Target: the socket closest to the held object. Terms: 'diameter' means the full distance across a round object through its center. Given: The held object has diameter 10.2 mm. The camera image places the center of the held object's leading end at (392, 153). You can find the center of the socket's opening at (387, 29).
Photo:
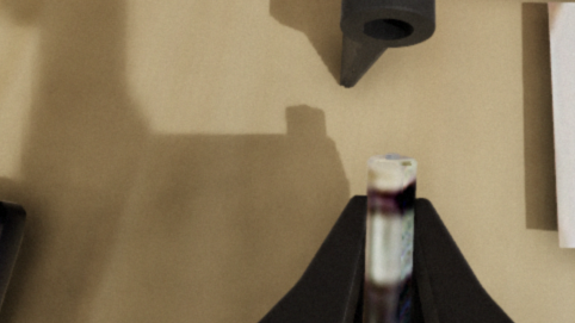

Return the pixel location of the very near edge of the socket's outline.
(387, 18)
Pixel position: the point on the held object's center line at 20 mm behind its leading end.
(389, 252)
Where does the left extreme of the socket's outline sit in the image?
(361, 29)
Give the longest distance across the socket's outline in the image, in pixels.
51
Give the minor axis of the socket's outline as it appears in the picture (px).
21
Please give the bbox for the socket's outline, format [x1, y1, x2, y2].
[362, 18, 413, 40]
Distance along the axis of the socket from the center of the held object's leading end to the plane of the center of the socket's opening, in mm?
28.5 mm
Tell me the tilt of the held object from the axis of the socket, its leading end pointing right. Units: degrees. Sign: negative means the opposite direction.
+1
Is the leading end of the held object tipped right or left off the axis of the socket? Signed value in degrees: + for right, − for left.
+1
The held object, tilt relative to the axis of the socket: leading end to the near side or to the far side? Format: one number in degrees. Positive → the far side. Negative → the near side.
-20
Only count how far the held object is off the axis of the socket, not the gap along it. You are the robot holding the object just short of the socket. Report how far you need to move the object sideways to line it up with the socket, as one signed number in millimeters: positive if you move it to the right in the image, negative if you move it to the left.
-1.5 mm
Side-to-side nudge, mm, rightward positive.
-1.5 mm
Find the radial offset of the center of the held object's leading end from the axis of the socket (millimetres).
1.6
